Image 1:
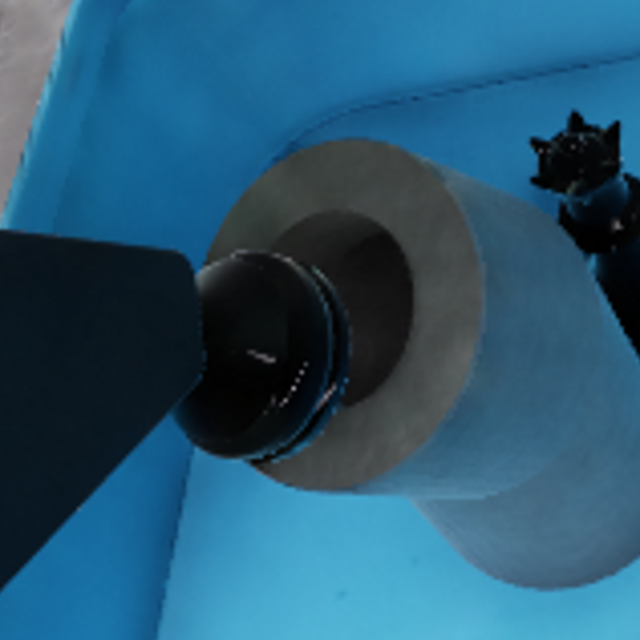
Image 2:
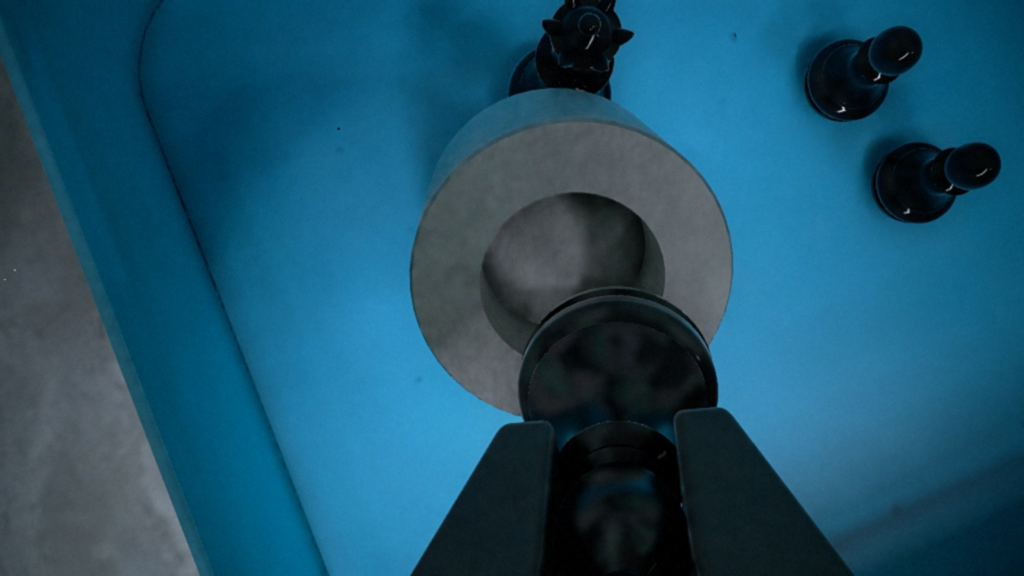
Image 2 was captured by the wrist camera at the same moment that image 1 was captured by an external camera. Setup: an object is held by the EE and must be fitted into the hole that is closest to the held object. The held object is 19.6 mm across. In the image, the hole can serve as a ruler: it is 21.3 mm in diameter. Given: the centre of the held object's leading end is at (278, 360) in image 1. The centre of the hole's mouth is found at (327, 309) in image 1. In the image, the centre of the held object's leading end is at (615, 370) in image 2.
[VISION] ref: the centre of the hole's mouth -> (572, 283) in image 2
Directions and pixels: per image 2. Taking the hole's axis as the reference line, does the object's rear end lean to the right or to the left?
Left

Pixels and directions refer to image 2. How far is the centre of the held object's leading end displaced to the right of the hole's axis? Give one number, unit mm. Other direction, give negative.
+1.5

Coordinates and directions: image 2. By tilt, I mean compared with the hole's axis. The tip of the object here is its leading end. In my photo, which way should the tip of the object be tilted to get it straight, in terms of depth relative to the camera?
Toward the camera

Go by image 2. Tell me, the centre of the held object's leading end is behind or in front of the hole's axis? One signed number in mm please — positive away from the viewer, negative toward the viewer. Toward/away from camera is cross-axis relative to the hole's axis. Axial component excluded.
+6.7

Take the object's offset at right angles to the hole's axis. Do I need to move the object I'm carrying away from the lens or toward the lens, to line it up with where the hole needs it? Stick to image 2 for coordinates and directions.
I need to move it toward the lens.
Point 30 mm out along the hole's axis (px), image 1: (127, 263)
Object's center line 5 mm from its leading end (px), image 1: (240, 352)
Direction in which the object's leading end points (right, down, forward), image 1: [0.65, 0.25, 0.72]
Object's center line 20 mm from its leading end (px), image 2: (619, 480)
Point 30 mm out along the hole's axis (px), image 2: (612, 417)
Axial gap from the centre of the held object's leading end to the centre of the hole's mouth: 10.6 mm
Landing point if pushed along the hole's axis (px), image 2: (601, 329)
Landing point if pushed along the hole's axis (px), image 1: (341, 371)
